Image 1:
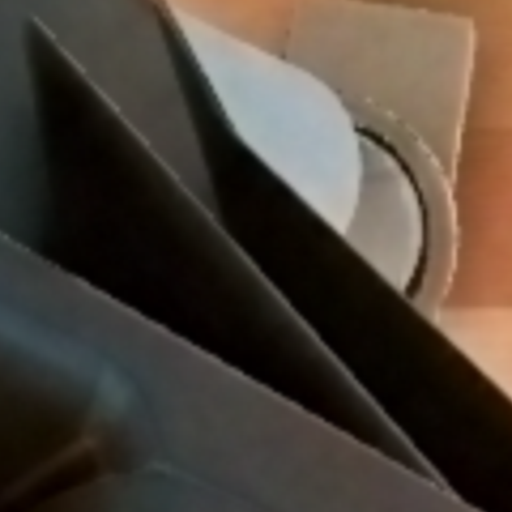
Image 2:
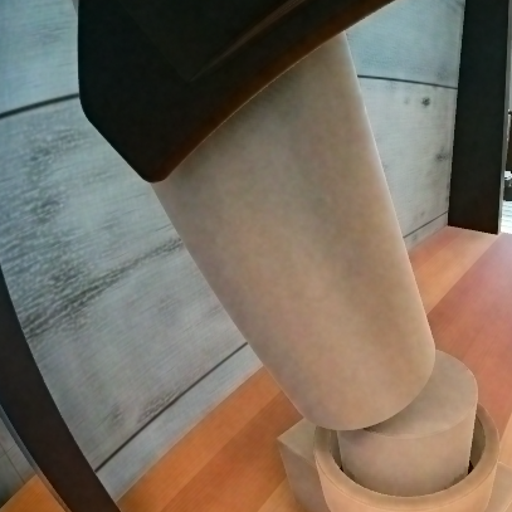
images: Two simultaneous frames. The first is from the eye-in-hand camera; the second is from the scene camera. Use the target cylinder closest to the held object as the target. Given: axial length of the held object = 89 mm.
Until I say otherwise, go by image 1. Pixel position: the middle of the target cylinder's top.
(302, 231)
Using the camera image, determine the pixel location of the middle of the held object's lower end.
(260, 176)
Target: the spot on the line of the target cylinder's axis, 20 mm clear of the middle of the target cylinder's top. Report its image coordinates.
(279, 235)
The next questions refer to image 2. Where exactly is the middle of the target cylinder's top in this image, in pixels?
(404, 383)
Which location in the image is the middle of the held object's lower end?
(360, 364)
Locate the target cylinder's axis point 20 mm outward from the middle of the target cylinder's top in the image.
(405, 290)
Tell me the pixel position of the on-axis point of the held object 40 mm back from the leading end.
(268, 167)
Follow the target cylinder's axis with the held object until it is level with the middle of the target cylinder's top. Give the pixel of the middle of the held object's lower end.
(361, 386)
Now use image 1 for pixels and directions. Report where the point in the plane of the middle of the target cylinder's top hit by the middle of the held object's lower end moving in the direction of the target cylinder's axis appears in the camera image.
(267, 176)
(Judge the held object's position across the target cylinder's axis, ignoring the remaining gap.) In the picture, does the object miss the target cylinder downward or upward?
It misses upward in the picture.
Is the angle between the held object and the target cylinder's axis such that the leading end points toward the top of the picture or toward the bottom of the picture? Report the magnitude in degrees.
down, 7°
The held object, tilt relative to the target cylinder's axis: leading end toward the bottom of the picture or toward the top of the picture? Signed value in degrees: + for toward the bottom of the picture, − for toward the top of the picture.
7
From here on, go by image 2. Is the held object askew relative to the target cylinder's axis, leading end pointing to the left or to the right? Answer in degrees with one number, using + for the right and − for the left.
16
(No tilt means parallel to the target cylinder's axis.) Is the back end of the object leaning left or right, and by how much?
Left, 16°
